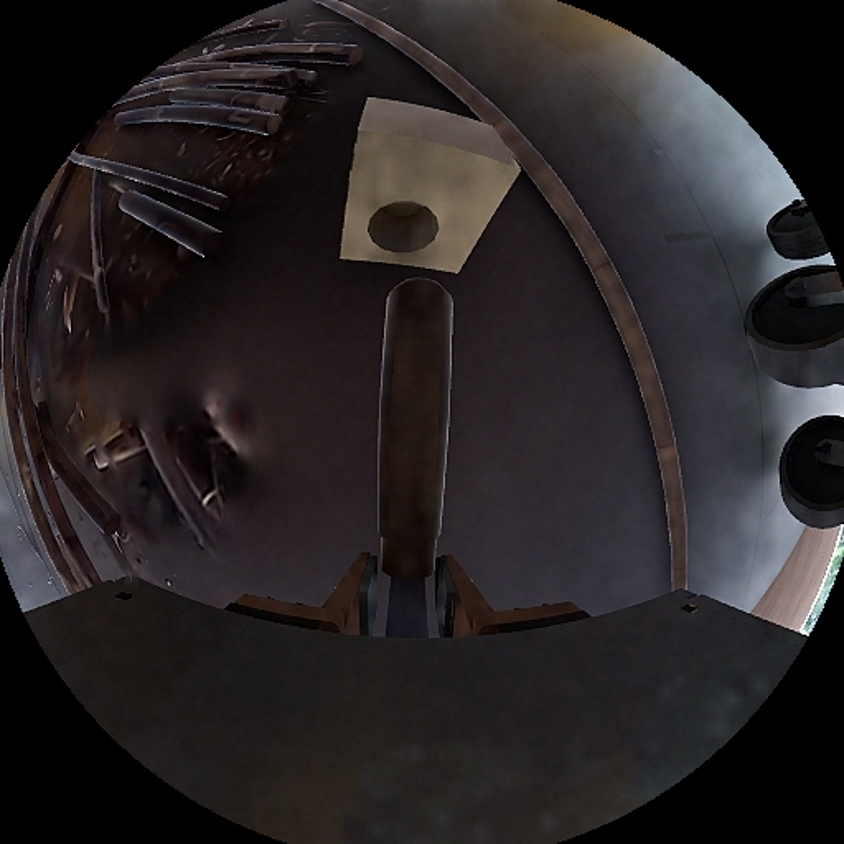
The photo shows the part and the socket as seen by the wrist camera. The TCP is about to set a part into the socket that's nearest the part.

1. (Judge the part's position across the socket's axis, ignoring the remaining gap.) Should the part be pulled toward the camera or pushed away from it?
pulled

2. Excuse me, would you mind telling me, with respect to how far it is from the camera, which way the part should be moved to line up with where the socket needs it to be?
Nearer the camera

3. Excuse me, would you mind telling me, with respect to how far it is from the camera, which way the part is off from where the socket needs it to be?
Too far from the camera

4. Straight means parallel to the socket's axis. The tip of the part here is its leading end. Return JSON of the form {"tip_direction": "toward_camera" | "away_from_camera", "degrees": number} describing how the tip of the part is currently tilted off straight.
{"tip_direction": "toward_camera", "degrees": 8}

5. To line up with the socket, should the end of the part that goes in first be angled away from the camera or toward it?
away

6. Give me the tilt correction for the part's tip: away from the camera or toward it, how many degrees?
Away from the camera, 8°

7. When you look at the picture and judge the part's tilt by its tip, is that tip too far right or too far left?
The tip is too far right.

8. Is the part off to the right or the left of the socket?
It's off to the right.
